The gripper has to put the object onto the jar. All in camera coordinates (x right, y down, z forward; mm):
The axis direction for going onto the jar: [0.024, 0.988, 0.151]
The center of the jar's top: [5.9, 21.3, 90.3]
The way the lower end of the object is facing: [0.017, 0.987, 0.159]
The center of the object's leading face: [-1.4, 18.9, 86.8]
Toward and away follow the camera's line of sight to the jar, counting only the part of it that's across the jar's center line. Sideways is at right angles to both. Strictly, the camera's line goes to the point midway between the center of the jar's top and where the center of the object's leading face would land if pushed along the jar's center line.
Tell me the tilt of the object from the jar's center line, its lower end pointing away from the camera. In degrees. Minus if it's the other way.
0.4
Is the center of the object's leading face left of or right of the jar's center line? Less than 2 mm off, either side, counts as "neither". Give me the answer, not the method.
Left
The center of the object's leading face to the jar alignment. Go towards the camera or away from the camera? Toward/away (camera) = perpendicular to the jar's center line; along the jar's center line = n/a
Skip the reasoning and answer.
Away
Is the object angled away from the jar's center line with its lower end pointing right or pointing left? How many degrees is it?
0.4° left
